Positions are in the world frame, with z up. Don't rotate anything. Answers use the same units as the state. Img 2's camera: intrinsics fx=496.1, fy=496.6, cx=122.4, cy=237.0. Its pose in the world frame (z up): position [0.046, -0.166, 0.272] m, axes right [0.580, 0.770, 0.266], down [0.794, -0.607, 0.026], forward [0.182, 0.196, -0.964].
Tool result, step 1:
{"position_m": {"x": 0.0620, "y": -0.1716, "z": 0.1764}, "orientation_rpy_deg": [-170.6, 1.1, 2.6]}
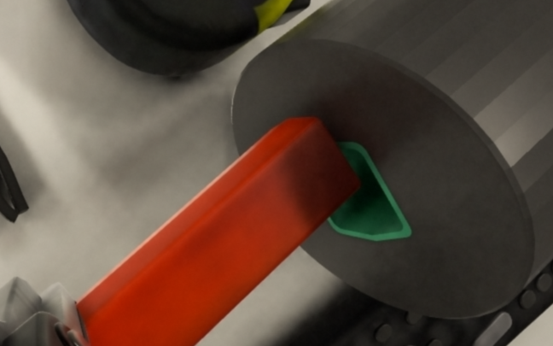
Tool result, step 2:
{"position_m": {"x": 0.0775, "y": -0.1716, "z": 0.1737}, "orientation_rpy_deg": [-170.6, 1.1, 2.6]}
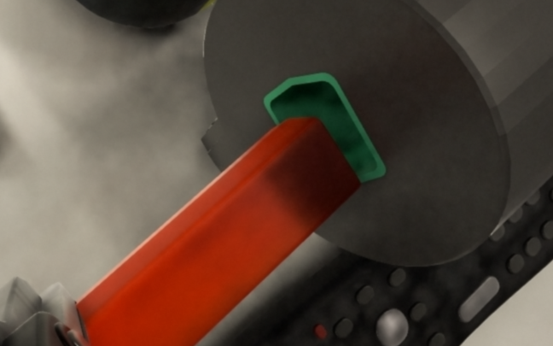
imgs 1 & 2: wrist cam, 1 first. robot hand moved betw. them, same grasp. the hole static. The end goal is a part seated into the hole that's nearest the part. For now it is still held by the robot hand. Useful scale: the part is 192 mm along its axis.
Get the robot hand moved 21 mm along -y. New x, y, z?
{"x": 0.0775, "y": -0.1926, "z": 0.1737}
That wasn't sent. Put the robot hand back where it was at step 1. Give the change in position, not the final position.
{"x": -0.0155, "y": 0.0000, "z": 0.0027}
